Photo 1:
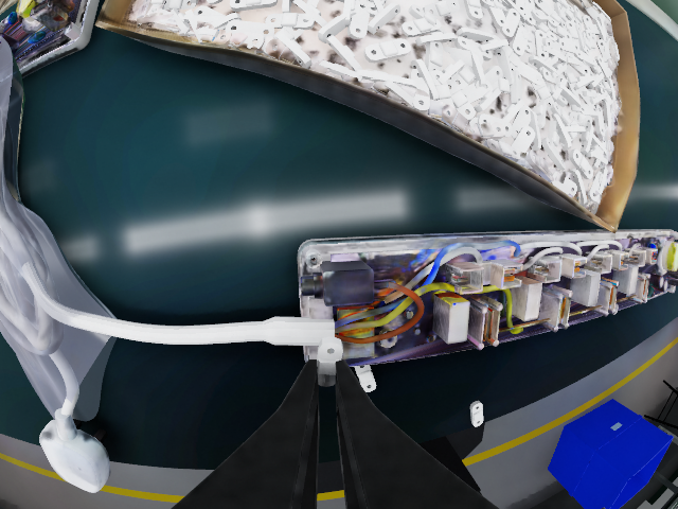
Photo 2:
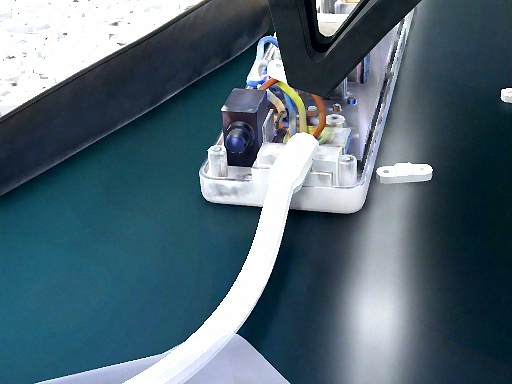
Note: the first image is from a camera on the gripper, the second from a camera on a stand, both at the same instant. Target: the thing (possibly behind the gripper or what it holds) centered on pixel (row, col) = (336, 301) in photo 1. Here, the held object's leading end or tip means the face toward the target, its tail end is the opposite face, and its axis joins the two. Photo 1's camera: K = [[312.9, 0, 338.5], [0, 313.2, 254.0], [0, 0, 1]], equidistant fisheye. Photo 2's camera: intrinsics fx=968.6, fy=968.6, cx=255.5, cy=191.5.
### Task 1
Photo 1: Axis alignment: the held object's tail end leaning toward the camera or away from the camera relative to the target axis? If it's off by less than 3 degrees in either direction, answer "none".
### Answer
Away
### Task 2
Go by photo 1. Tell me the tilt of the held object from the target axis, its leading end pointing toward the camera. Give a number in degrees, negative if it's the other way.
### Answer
16
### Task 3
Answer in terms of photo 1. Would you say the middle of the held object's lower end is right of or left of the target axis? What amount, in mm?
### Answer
Right, 9 mm
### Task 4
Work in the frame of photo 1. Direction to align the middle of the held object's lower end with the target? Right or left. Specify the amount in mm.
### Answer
Left, 9 mm
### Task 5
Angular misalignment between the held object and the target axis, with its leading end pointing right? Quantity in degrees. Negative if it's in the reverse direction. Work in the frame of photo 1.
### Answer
6
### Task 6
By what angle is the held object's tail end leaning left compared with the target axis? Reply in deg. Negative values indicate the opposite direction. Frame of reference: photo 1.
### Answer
6
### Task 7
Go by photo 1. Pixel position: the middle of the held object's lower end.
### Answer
[328, 360]
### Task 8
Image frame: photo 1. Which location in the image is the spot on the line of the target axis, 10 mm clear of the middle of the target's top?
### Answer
[301, 346]
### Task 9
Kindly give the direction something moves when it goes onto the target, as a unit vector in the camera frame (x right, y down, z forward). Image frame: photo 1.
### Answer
[-0.13, -0.14, 0.98]
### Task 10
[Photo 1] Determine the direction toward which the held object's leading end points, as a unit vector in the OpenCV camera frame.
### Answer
[-0.04, -0.42, 0.91]
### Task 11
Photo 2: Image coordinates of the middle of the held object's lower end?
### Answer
[295, 80]
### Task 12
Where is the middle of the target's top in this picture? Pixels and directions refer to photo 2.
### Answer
[292, 150]
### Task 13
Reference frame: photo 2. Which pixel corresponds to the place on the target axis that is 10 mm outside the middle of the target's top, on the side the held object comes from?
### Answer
[292, 124]
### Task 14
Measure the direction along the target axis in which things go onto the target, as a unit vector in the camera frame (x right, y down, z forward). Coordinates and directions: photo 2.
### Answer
[0.05, 0.85, 0.52]
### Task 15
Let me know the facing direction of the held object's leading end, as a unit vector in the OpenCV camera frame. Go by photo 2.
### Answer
[-0.20, 0.75, 0.63]
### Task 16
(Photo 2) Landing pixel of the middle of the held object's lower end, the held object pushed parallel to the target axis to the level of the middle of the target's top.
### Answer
[297, 138]
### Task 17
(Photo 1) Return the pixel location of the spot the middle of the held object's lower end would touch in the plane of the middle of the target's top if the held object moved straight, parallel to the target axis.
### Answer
[322, 334]
